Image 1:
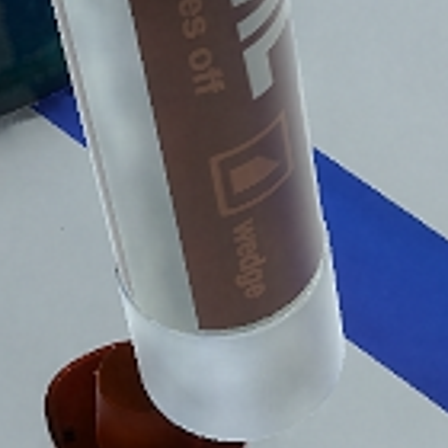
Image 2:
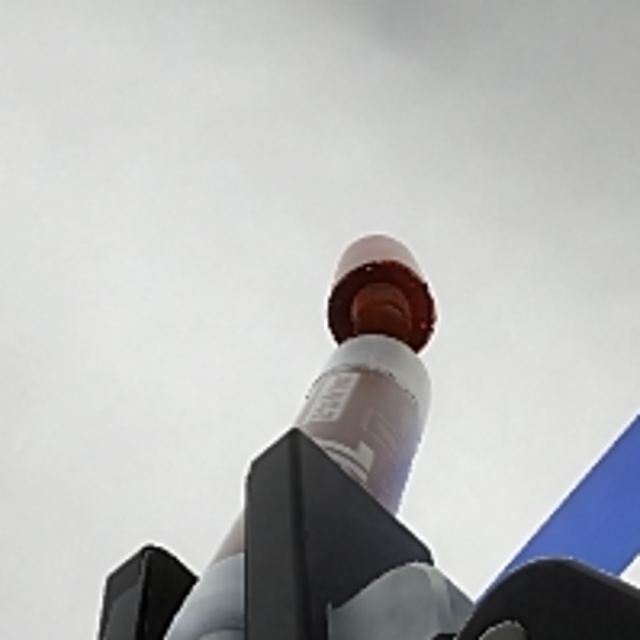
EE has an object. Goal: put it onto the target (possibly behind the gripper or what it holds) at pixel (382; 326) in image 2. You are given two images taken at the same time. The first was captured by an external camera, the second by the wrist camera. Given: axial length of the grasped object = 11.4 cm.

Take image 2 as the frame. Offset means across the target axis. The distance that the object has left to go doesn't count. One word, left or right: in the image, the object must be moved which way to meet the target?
right
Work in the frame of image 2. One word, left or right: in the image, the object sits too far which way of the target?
left
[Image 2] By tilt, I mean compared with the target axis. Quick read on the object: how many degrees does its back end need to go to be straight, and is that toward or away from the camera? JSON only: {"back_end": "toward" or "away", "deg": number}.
{"back_end": "away", "deg": 6}
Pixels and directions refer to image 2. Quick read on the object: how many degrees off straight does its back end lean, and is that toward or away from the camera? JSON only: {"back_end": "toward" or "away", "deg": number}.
{"back_end": "toward", "deg": 6}
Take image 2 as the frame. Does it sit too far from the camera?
Yes.
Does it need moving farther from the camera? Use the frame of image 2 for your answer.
No.
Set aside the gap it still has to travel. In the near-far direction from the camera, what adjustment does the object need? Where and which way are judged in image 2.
Move it nearer the camera.
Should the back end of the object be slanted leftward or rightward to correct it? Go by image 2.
It should be slanted rightward.
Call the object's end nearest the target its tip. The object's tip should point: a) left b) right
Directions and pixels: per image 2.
a
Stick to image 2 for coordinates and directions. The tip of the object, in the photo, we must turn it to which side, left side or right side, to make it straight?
left
